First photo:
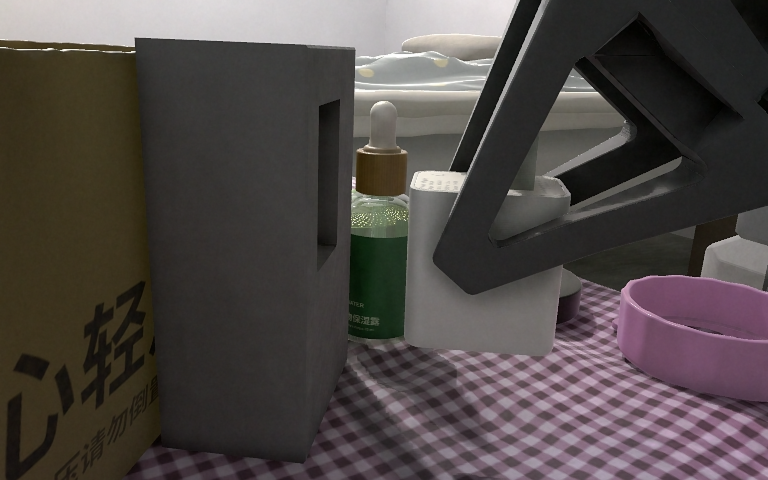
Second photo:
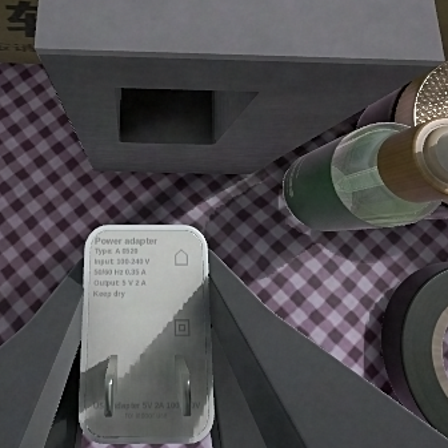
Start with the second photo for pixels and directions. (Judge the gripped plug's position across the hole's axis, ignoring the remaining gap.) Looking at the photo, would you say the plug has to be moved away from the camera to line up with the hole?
No

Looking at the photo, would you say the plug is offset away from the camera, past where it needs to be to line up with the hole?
Yes

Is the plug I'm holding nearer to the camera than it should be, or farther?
It's farther than it should be.

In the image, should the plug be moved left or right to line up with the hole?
Right

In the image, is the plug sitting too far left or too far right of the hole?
Left

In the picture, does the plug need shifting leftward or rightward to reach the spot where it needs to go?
It needs shifting rightward.
